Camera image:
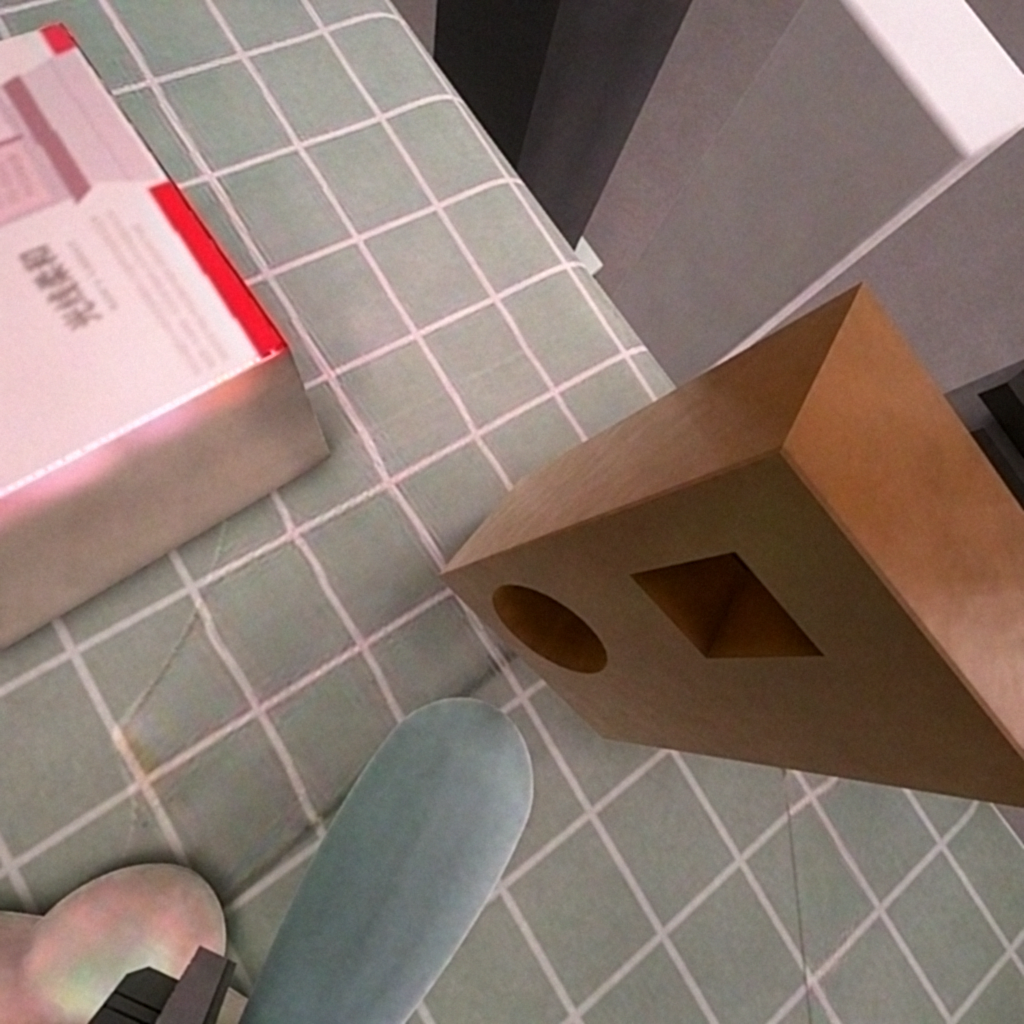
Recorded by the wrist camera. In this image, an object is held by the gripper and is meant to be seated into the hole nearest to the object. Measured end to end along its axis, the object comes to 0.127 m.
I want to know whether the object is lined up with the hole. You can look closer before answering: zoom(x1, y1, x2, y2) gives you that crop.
zoom(150, 330, 780, 960)
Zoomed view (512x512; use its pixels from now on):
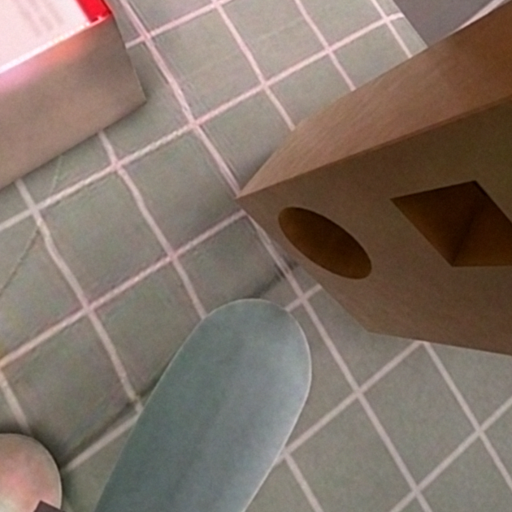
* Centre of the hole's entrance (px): (322, 244)
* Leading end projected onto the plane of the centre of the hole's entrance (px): (329, 236)
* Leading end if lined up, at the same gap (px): (276, 313)
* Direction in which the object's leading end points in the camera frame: [0.50, -0.70, 0.51]
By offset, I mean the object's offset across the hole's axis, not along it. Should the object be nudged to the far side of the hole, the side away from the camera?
Yes
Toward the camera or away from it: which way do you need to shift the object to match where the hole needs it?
Away
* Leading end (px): (281, 308)
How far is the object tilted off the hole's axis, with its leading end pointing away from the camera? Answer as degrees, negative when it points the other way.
-1.0
